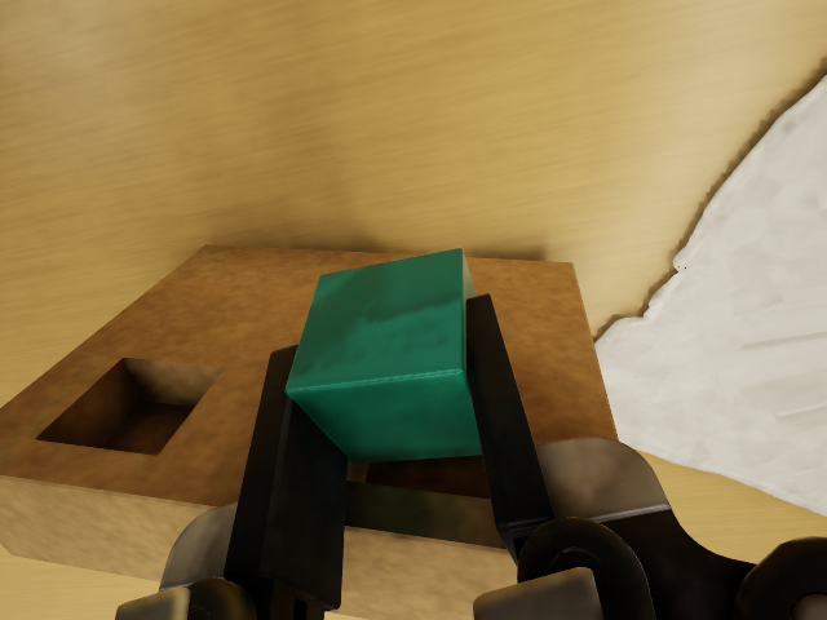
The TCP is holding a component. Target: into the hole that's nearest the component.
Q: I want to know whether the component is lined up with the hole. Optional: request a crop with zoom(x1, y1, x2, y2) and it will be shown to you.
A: zoom(170, 200, 590, 620)
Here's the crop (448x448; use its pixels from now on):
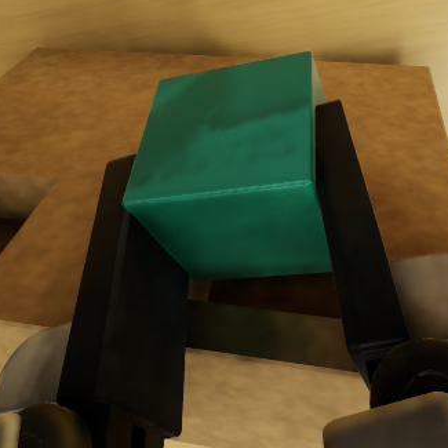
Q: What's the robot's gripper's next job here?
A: Tilt the component's tail end 16 degrees to the right and 13 degrees further from the camera, pivoting on its leading end. Roll it 3 degrees clockwise, as seen from its tail end. Shift the component 1 mm to the right and 3 mm nearer to the camera. Then guide it straight in.
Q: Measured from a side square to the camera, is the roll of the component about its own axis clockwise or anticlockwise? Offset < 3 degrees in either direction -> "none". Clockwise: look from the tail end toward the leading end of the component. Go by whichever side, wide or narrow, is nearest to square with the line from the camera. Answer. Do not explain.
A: Clockwise
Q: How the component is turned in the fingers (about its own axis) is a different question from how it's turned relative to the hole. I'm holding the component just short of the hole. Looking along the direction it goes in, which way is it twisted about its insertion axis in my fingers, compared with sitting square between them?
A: Clockwise
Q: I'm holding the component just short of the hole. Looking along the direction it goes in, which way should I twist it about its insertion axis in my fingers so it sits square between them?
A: Counterclockwise
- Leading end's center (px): x=270, y=211
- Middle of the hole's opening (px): x=275, y=247
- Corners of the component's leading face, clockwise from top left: x=212, y=165, x=340, y=147, x=347, y=272, x=192, y=282
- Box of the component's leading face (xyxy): [192, 147, 347, 282]
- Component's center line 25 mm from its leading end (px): x=227, y=131
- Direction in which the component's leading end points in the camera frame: [0.30, 0.66, 0.69]
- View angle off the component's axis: 36 degrees
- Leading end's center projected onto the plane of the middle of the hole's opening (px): x=271, y=236
